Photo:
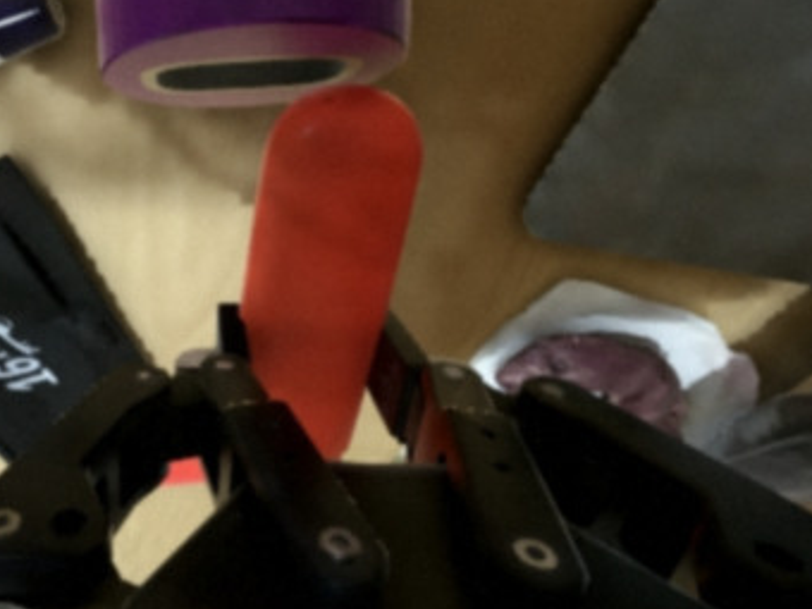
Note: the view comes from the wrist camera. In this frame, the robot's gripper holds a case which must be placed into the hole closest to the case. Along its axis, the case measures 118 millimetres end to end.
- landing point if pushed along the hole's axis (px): (355, 66)
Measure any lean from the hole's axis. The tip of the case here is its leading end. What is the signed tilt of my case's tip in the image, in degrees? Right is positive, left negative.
8°
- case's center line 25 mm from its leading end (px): (333, 196)
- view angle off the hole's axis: 76 degrees
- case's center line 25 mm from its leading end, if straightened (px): (351, 205)
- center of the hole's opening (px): (248, 76)
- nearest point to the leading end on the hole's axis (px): (248, 96)
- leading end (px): (354, 87)
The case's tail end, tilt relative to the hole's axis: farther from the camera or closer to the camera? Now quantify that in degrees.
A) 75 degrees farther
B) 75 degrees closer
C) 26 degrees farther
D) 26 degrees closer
C
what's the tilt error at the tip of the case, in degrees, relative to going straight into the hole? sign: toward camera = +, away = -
+26°
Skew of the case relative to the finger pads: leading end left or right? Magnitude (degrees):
0 degrees
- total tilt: 27 degrees
